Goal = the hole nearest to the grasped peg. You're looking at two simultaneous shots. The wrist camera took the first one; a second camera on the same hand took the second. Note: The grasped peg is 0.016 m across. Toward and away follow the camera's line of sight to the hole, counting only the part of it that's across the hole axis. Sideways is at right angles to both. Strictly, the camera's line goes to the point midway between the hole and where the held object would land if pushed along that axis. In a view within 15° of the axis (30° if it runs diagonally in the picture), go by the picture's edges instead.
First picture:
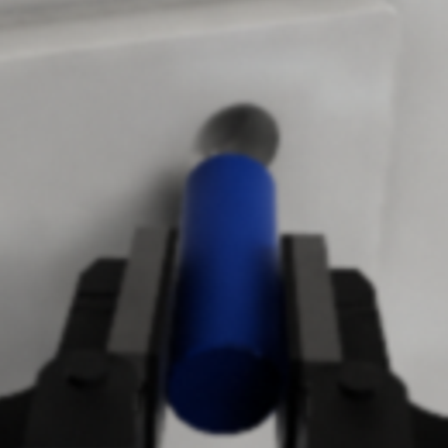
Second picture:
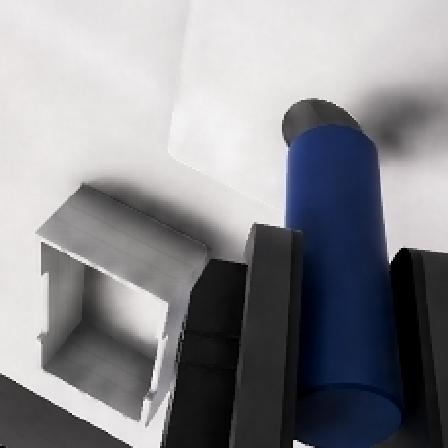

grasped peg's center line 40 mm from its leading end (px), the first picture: [225, 347]
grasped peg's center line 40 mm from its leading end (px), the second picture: [339, 357]
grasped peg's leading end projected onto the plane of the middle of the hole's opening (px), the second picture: [347, 133]
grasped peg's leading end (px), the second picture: [332, 158]
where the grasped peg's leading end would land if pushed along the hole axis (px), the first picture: [213, 169]
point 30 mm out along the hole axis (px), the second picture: [254, 243]
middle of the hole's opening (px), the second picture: [322, 138]

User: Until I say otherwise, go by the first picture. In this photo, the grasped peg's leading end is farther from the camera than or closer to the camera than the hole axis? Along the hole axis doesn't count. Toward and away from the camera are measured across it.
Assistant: farther

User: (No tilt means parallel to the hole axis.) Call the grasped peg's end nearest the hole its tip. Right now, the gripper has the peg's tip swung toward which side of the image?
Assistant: Right

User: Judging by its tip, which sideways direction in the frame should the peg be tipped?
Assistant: Left
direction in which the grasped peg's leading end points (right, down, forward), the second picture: [0.00, -0.65, 0.76]
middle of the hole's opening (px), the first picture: [235, 147]

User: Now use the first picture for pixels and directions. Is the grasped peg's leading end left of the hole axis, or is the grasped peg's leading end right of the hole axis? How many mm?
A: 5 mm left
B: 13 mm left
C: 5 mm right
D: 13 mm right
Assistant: A

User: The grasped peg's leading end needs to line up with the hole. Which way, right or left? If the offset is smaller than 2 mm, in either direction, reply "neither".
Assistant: right
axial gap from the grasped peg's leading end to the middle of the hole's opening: 8 mm
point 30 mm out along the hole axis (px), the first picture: [305, 238]
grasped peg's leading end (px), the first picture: [230, 192]

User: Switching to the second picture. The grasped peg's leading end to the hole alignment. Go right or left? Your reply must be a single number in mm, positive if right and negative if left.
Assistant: -3

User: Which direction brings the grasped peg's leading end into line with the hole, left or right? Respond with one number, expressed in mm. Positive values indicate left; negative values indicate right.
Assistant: 3
